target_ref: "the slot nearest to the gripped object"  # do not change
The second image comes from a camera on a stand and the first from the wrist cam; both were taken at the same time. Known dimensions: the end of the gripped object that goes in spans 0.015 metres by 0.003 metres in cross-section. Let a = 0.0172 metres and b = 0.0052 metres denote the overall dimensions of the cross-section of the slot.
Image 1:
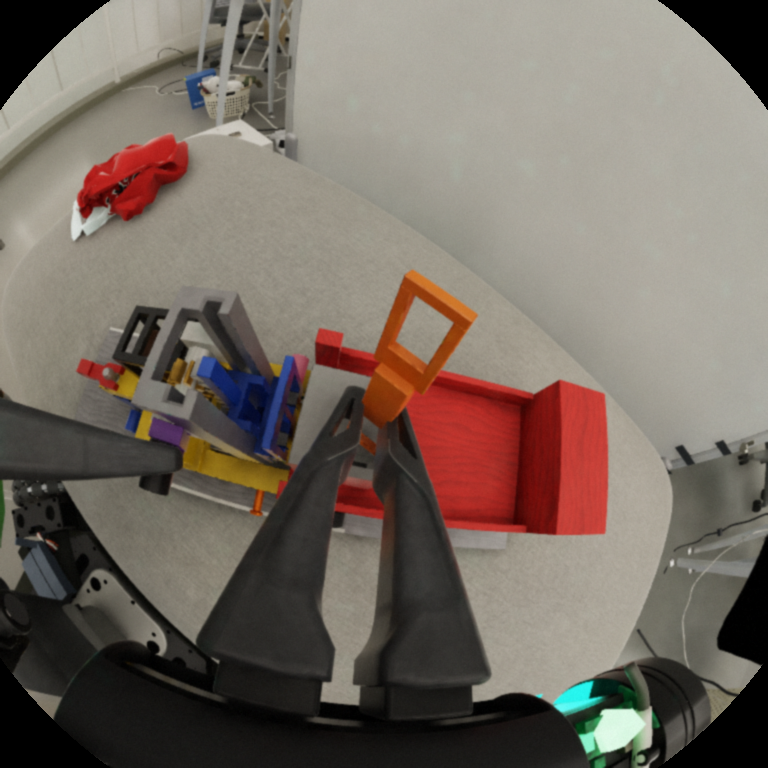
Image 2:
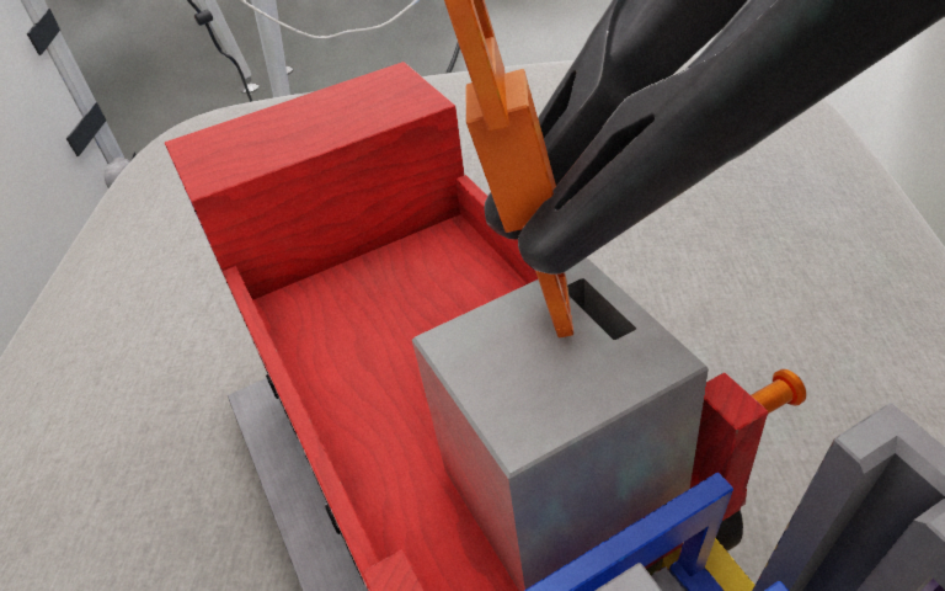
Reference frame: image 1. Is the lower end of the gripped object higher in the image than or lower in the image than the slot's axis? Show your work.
Bottom at [363, 442], slot at [352, 458]
Gap along the axis ≈ 1.7 mm
Pushed straight in, it lands at [362, 443]
Its miss has a component of 15.3 px up in the image
Scale that way ≈ 2.69 px/mm
Offset = 15.3 / 2.69 = 5.7 mm
Answer: higher

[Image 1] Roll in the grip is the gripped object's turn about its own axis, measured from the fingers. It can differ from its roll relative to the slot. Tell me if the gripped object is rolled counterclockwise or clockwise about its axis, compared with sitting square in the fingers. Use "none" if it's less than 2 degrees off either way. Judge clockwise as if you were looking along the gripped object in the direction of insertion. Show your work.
Across its bottom, its midline runs from [347, 429] to [379, 455]
Square in the fingers, that would run from [343, 437] to [383, 447]
So it's rolled about 28° clockwise
Answer: clockwise

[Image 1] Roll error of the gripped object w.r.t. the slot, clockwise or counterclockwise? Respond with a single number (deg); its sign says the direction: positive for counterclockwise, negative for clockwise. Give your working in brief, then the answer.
Across its bottom, its midline runs from [347, 429] to [379, 455]
Matched to the slot, that would run from [343, 438] to [383, 446]
So it's rolled about 29° clockwise
Answer: -29

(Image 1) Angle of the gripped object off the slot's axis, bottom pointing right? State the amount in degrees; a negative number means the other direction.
-3

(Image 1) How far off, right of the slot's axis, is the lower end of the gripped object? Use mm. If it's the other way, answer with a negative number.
+3.7

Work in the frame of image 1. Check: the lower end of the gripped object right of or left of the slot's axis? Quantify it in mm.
3.7 mm right

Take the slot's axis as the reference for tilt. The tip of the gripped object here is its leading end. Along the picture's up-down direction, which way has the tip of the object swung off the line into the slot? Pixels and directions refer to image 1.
Downward

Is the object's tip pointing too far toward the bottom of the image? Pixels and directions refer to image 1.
Yes
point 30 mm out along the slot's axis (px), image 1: [364, 443]
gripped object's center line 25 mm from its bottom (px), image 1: [379, 412]
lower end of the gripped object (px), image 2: [562, 306]
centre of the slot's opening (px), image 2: [597, 307]
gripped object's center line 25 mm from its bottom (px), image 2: [531, 209]
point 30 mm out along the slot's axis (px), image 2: [598, 175]
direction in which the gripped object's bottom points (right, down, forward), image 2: [0.29, 0.65, 0.71]
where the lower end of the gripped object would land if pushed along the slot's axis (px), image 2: [562, 313]

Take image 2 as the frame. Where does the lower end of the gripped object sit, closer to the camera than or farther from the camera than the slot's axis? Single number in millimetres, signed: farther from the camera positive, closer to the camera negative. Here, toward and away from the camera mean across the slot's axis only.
-1.2

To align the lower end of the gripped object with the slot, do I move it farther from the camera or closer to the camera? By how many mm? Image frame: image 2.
1.2 mm farther
